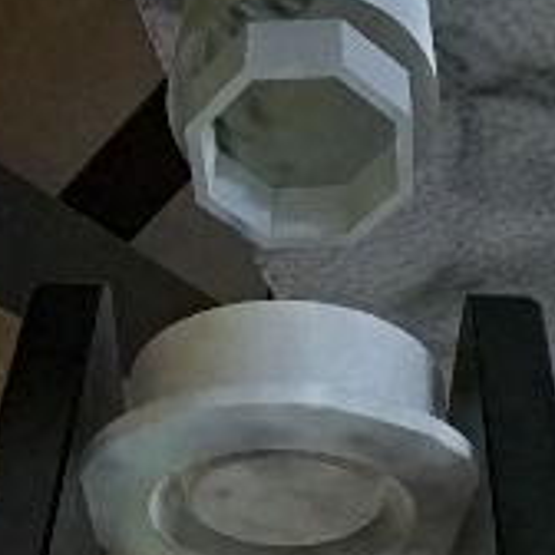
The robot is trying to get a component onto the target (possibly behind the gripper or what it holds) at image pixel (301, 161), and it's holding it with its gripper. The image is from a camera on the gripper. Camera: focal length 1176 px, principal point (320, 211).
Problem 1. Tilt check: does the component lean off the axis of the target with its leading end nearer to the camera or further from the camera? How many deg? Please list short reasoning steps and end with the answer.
If it were straight, the component would be seen about 47° from end-on
It's seen about 58° from end-on
Its back end leans 58 - 47 = 11° further from the camera, so its leading end points nearer to the camera
Answer: 11° nearer
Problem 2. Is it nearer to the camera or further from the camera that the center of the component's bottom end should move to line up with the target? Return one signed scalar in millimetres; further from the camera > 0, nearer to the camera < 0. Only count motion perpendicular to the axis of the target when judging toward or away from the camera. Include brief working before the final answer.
Leading end at (287, 391), target at (301, 161)
Gap along the axis ≈ 18.7 mm
Pushed straight on, it lands at (293, 258)
Its miss has a component of 97.4 px further from the camera
Scale that way ≈ 7.9 px/mm
Offset = 97.4 / 7.9 = 12.3 mm
Answer: -12.3
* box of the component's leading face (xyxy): [130, 297, 443, 468]
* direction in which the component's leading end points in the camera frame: [0.01, -0.76, 0.65]
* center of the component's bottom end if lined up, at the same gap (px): (295, 290)
